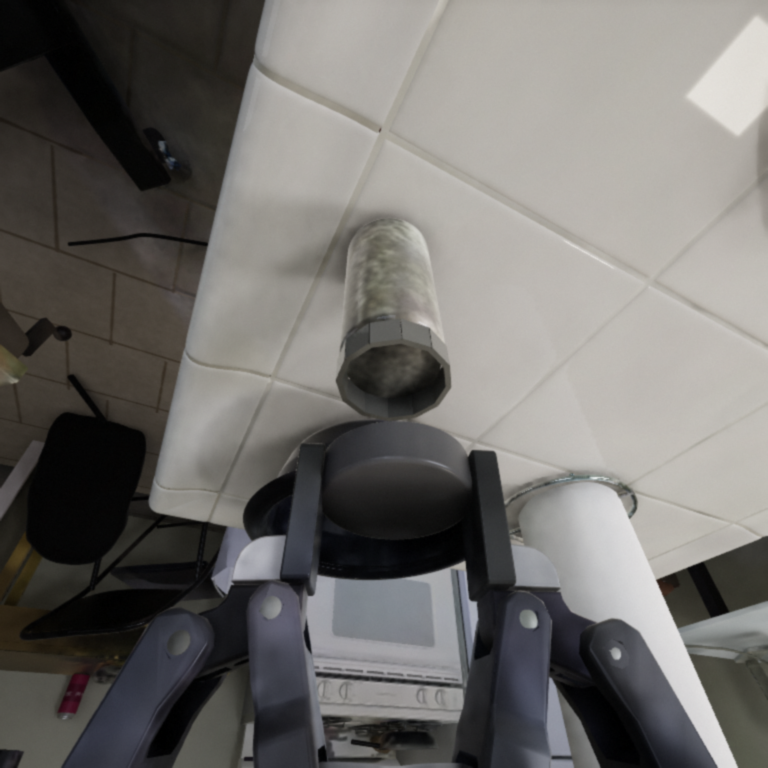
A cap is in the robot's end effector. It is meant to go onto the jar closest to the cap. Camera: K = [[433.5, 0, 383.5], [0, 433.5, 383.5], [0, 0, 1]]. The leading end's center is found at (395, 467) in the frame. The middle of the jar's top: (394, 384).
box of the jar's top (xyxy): [336, 339, 451, 421]
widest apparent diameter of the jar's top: 115 px
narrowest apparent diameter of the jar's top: 80 px
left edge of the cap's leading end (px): (322, 469)
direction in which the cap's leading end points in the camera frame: [0.00, -0.71, 0.71]
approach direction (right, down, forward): [-0.02, -0.72, 0.69]
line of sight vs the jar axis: 46°
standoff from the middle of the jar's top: 27.8 mm
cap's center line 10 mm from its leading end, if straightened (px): (396, 496)
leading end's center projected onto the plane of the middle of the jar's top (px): (392, 400)

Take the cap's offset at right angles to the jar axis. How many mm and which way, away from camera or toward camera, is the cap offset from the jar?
8.4 mm away from the camera.

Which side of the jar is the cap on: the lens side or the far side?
the far side

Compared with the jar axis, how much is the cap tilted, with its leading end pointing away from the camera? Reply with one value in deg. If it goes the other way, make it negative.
+1
